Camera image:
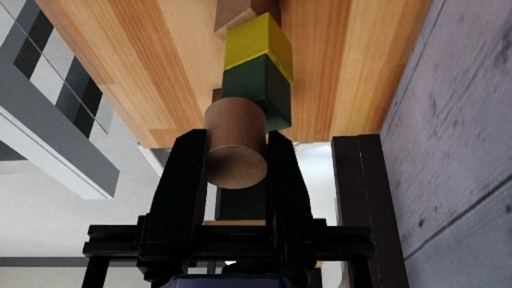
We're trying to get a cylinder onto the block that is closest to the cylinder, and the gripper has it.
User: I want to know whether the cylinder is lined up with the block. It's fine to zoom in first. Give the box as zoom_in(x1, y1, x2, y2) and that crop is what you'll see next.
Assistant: zoom_in(130, 40, 340, 250)
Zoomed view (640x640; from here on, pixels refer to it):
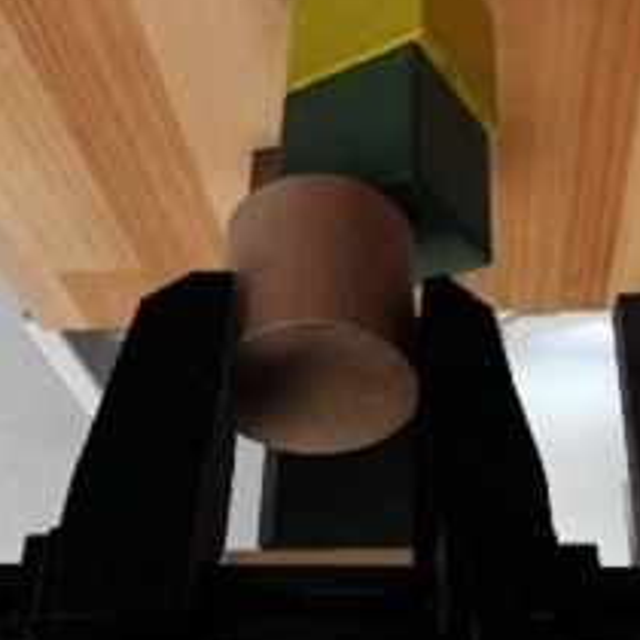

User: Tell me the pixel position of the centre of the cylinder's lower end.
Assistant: [318, 245]

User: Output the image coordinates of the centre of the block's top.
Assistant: [384, 249]

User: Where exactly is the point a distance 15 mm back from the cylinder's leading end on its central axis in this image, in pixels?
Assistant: [316, 318]

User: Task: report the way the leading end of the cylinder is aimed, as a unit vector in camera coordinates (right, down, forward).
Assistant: [-0.02, -0.74, 0.67]

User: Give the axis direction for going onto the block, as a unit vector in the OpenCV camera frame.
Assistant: [0.02, -0.86, 0.50]

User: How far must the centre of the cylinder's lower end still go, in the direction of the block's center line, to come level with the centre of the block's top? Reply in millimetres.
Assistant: 5 mm

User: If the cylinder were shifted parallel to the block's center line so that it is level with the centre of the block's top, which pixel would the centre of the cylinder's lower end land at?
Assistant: [320, 219]

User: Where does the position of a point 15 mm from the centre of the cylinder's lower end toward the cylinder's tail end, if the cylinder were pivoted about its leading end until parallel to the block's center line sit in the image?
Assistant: [313, 331]

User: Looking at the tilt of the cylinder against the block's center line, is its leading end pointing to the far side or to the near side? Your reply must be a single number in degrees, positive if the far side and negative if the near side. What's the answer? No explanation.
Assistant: 12

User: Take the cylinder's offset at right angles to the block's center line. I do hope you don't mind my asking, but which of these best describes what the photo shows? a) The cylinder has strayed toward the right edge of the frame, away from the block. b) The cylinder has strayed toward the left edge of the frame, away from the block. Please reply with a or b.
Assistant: b

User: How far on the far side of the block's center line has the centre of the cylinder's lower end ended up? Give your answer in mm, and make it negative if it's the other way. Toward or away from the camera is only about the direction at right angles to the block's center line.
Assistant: -7

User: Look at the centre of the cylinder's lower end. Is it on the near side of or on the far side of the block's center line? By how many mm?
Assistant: 7 mm to the near side
